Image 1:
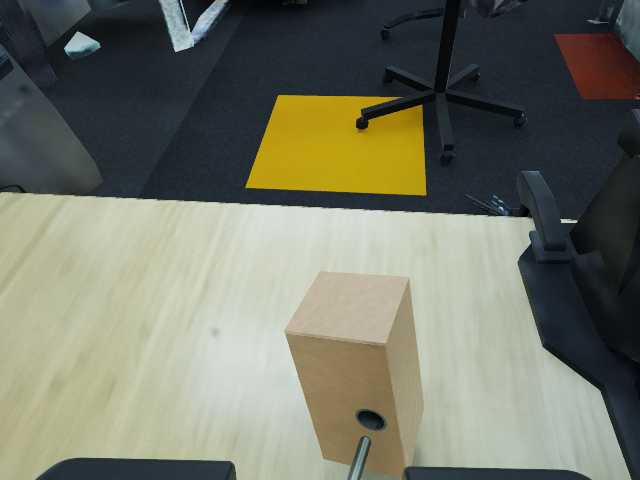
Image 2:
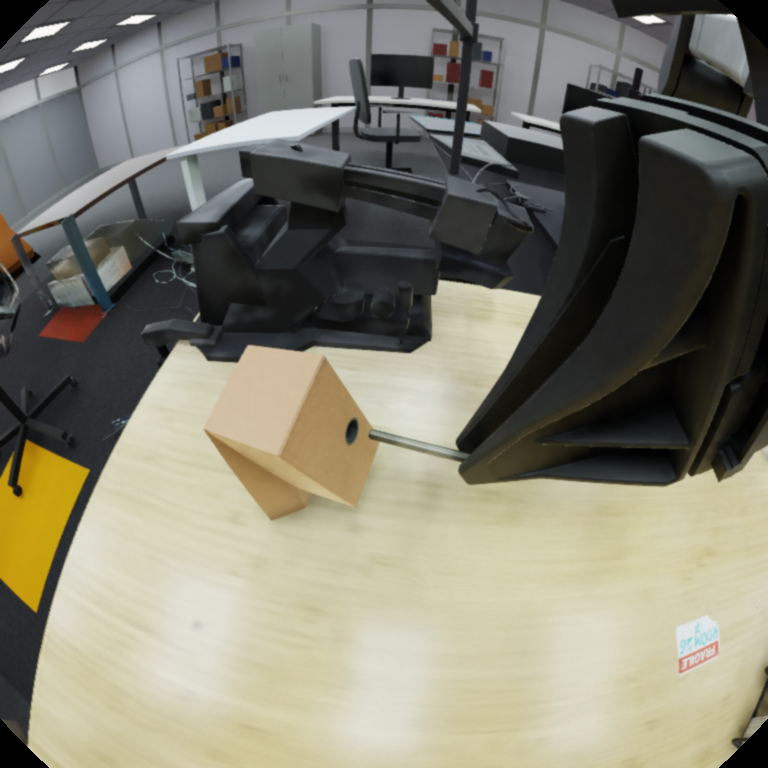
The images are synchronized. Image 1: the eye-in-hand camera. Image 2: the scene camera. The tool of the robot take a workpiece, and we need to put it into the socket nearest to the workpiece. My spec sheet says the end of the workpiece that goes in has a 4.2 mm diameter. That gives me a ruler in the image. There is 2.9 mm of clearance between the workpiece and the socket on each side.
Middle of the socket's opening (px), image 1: (370, 420)
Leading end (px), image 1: (366, 438)
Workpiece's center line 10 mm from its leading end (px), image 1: (358, 464)
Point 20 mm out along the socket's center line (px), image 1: (354, 469)
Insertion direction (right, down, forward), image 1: [0.36, -0.54, 0.77]
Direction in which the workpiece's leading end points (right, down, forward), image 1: [0.35, -0.60, 0.72]
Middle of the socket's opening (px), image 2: (352, 431)
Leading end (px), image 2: (369, 433)
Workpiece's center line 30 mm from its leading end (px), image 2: (441, 452)
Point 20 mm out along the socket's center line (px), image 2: (397, 441)
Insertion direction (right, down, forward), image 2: [-0.92, -0.15, 0.37]
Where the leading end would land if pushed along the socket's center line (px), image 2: (352, 429)
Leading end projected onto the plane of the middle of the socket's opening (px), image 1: (372, 419)

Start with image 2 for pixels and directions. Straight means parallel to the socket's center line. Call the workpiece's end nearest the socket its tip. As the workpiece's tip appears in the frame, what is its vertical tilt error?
Tip tilted up

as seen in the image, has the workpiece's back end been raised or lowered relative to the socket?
it's been lowered.

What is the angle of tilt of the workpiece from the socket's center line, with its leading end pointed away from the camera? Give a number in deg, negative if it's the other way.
-4

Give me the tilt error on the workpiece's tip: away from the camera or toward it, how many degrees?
Toward the camera, 4°
